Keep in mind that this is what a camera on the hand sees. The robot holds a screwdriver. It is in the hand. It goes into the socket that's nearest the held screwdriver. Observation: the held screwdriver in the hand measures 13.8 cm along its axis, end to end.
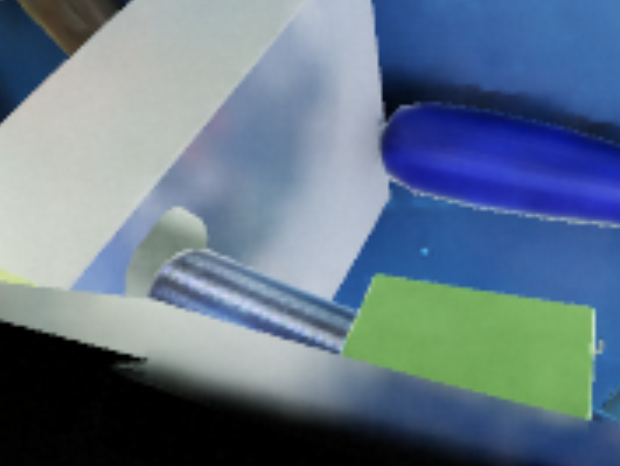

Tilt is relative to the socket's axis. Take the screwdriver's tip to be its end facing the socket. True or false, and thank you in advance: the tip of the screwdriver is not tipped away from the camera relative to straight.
False

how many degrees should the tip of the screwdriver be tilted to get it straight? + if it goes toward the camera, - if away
+7°

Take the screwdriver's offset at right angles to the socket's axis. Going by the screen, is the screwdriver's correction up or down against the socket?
The correction is up on the screen.

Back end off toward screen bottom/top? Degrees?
Toward screen bottom, 5°

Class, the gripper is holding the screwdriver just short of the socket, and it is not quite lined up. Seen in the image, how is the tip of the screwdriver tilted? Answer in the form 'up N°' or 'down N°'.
up 5°

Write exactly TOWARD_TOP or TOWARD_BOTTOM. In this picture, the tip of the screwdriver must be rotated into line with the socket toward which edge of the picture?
TOWARD_BOTTOM
